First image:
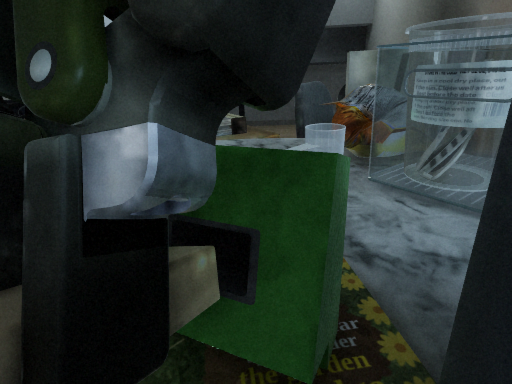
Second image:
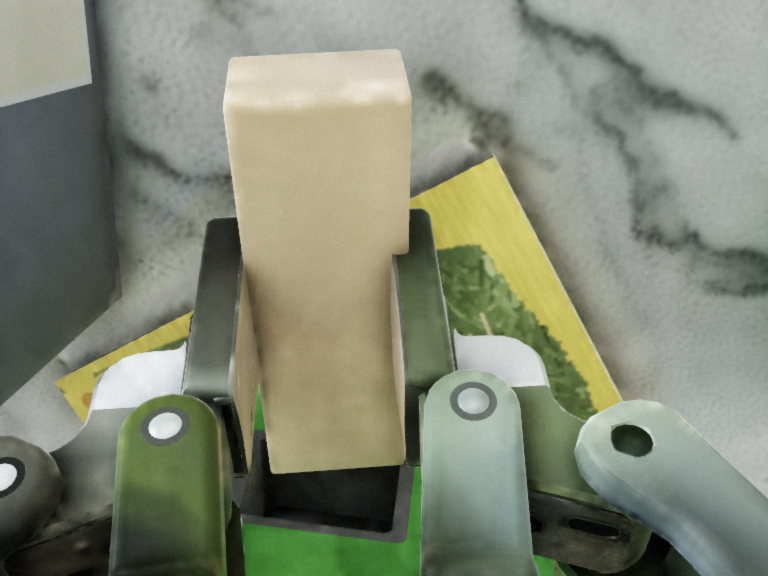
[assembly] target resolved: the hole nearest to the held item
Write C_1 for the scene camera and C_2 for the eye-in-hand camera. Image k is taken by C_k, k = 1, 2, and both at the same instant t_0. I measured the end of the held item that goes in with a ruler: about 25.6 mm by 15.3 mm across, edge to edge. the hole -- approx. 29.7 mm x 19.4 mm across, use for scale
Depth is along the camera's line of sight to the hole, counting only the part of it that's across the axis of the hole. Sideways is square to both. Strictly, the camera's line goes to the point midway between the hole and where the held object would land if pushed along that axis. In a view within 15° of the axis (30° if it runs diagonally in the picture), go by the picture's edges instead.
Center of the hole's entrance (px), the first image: (207, 256)
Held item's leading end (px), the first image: (180, 271)
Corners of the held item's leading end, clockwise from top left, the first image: (144, 246), (216, 245), (221, 299), (149, 295)
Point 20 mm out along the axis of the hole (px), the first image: (163, 275)
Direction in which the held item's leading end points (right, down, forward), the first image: [0.36, -0.03, 0.93]
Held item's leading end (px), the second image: (336, 440)
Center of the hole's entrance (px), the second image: (322, 482)
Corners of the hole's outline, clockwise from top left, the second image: (261, 437), (402, 455), (390, 533), (236, 513)
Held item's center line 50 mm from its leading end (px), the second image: (316, 226)
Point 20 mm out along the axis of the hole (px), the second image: (321, 411)
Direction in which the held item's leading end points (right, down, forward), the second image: [0.03, 0.78, 0.63]
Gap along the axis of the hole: 10.0 mm
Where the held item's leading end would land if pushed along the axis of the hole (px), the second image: (336, 474)
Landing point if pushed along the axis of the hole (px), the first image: (200, 262)

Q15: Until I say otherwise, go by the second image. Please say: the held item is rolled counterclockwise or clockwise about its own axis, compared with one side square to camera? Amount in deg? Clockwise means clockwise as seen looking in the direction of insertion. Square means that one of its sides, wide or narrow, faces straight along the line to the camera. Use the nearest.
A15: Clockwise, 2 degrees

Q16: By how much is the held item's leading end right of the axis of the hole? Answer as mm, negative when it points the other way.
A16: 2.7

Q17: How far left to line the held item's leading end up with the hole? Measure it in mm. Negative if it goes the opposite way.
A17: 2.7

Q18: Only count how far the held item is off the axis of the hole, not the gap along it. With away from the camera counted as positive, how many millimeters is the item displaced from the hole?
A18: 2.1 mm

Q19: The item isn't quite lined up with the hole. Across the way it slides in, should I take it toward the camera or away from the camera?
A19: toward

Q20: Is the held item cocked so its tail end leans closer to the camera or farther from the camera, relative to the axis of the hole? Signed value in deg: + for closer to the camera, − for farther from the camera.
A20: 1

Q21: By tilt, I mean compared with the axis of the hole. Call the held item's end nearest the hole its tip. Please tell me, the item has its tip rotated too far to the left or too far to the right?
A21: Too far to the right.

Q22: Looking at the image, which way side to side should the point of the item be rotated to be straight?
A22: Left

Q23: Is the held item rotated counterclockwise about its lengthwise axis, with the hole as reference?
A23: Yes

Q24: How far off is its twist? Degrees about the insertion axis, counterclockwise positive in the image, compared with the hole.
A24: +12
